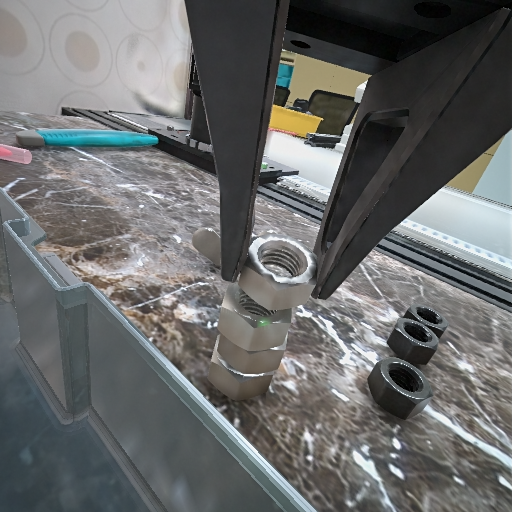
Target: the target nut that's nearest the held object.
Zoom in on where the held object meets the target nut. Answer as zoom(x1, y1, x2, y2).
zoom(170, 210, 330, 370)
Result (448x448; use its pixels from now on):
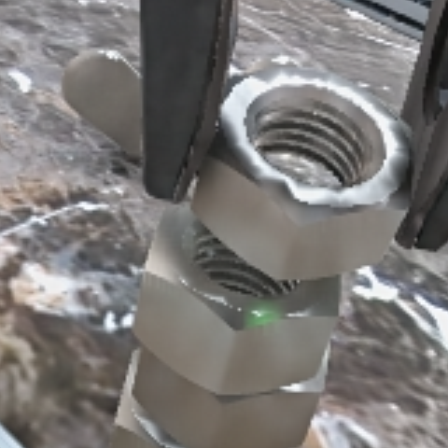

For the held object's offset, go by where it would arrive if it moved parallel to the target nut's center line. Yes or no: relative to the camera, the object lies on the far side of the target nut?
Yes

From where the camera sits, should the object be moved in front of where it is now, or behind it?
in front

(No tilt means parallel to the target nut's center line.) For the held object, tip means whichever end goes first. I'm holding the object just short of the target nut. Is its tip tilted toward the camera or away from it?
Away from the camera.

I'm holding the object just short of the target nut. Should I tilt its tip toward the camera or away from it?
Toward the camera.
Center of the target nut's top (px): [249, 250]
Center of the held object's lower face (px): [290, 201]
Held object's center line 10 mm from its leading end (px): [311, 146]
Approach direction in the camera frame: [-0.22, 0.86, 0.47]
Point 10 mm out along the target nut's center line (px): [268, 184]
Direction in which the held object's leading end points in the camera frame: [-0.21, 0.71, 0.68]
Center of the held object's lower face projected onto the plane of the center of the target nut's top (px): [279, 237]
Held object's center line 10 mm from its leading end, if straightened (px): [310, 133]
